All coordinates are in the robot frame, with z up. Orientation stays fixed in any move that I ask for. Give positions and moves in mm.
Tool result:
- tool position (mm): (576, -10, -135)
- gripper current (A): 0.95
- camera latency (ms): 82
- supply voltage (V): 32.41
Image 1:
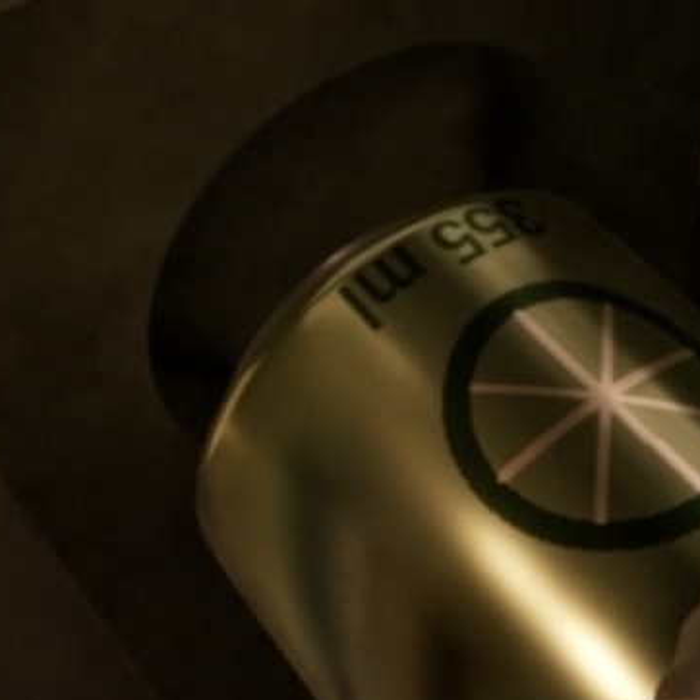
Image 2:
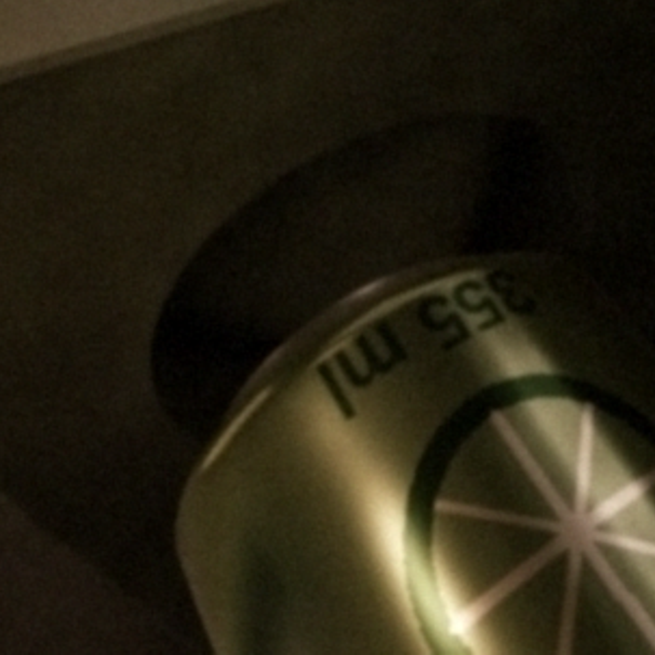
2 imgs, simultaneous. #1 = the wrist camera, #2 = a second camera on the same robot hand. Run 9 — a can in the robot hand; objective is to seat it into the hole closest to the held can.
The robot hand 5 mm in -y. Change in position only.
(0, -5, 0)
